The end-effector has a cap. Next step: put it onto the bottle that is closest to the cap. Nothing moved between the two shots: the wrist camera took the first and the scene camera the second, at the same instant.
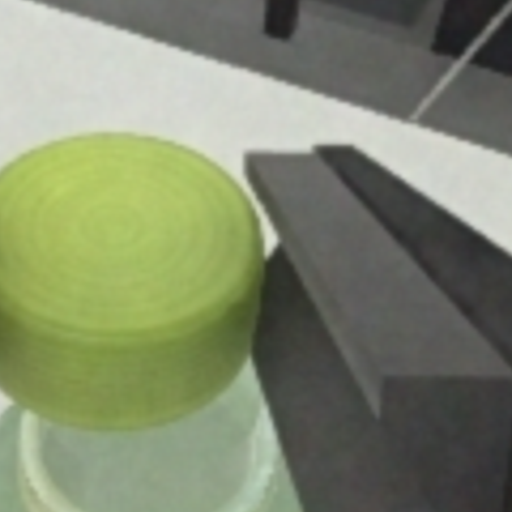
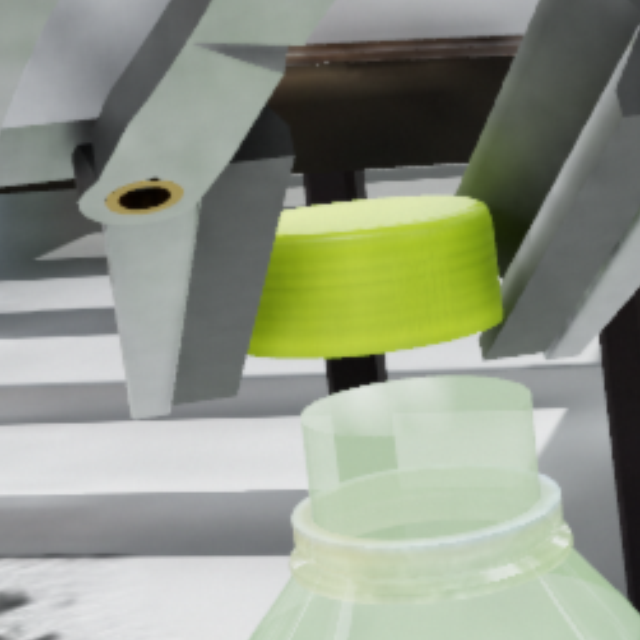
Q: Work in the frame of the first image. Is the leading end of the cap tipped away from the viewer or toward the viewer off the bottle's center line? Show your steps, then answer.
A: Leading end at (112, 311)
10 mm back along its center line: (112, 246)
If it were straight, that would be at (112, 248)
The difference has a component of 2.1 px away from the viewer
At about 7.51 px/mm, that's 2.1 / 7.51 = 0.3 mm
Its top leans asin(0.3 / 10) = 2° that way, so its leading end points toward the viewer
So: toward
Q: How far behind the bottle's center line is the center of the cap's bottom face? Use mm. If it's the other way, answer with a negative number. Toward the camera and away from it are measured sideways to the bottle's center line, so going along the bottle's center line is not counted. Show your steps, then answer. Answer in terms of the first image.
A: The first image: leading end at (112, 311), bottle at (149, 376)
The second image: leading end at (366, 329), bottle at (415, 404)
Let g be the gap along the axis, d the offset away from the first image's camera, and s the offset to the right in the first image
s ≈ -4.2 mm
In the first image it looks 6.6 mm out along the axis: 0.58 g + 0.81 d + 0.02 s = 6.6
In the second image it looks 8.8 mm out along the axis: 0.97 g + 0.24 d + 0.05 s = 8.8
Solving: g = 8.8 mm, d = 1.9 mm
So: 1.9
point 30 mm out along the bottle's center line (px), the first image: (158, 182)
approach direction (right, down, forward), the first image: [0.00, 0.66, 0.75]
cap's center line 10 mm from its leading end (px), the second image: (356, 239)
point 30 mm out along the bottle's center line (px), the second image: (387, 135)
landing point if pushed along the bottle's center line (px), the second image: (374, 406)
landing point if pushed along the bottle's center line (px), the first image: (112, 361)
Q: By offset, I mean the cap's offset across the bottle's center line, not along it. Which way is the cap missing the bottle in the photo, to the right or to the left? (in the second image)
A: It's missing it to the left.
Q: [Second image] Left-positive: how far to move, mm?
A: -4.5 mm
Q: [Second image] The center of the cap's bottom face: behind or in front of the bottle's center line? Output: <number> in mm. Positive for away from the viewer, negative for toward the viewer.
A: 1.2
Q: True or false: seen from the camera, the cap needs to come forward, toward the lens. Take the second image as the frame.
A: True
